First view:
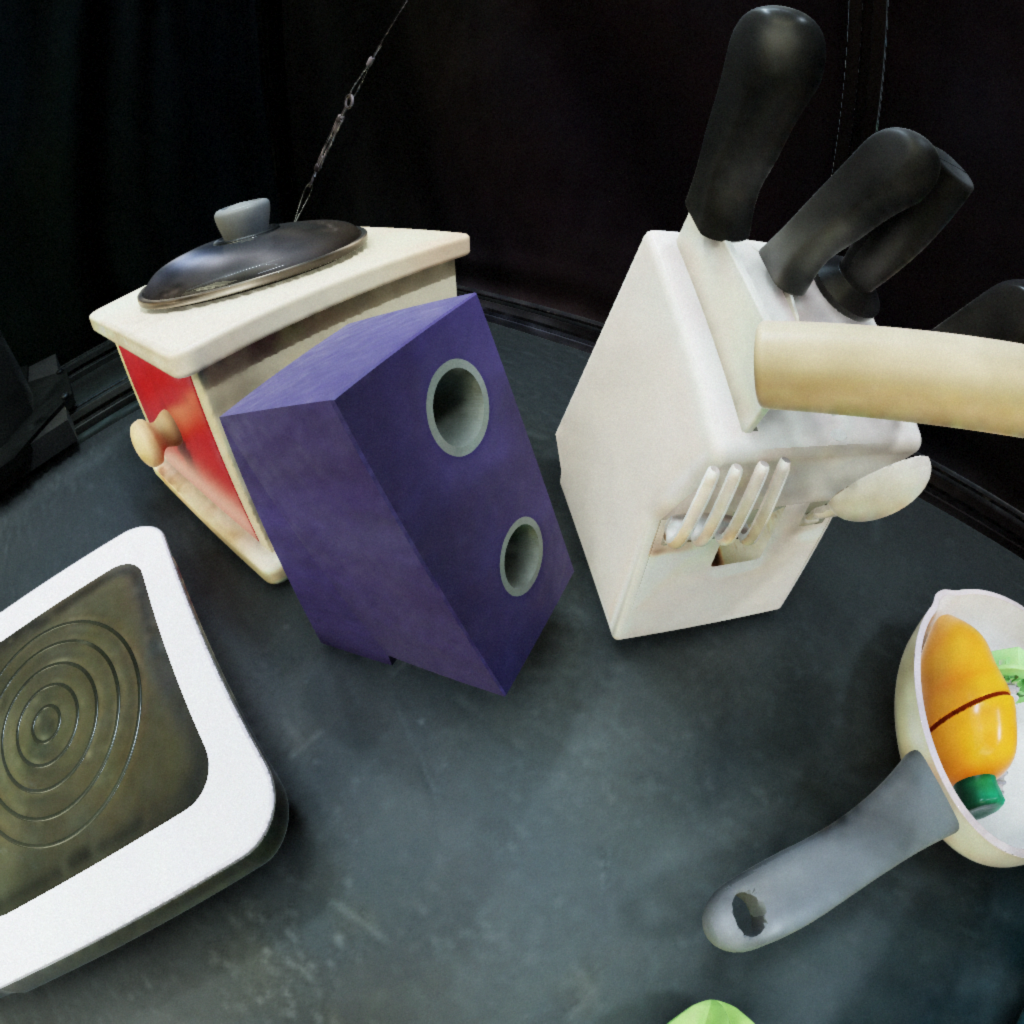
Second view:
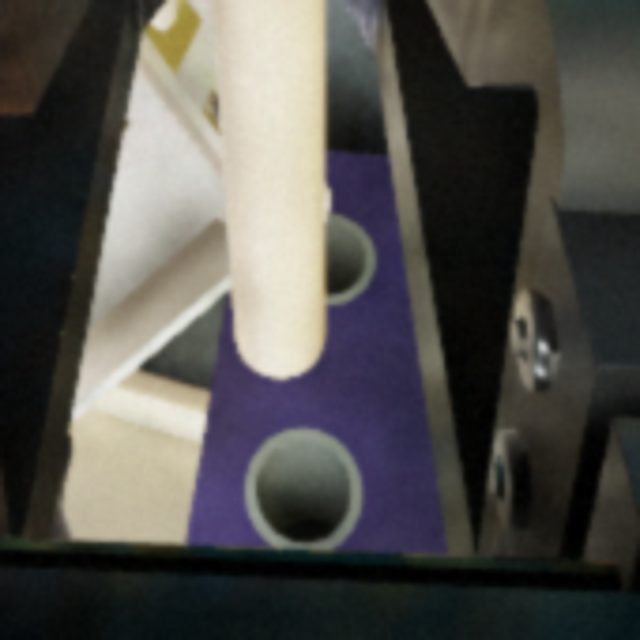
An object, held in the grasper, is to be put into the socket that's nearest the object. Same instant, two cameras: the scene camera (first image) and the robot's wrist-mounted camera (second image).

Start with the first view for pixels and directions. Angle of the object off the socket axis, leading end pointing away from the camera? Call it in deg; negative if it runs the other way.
1
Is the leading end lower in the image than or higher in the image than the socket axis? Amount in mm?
7 mm higher
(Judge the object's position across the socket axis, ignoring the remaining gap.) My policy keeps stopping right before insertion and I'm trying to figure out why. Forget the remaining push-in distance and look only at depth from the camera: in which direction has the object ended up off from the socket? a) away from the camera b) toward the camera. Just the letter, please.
b
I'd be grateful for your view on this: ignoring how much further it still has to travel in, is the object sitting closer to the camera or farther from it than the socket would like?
closer
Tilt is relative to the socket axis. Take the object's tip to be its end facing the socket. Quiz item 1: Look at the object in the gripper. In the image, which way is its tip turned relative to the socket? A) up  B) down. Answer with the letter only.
A
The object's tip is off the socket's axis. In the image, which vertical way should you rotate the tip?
Down
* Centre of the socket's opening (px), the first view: [460, 407]
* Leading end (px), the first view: [758, 364]
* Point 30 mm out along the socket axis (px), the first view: [577, 402]
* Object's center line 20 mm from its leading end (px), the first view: [875, 371]
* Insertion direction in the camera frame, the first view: [-0.84, -0.08, 0.54]
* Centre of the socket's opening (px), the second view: [303, 489]
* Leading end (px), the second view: [280, 336]
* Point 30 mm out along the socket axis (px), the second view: [293, 406]
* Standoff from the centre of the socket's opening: 66 mm
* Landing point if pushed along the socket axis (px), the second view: [303, 535]
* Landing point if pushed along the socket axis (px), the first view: [445, 379]
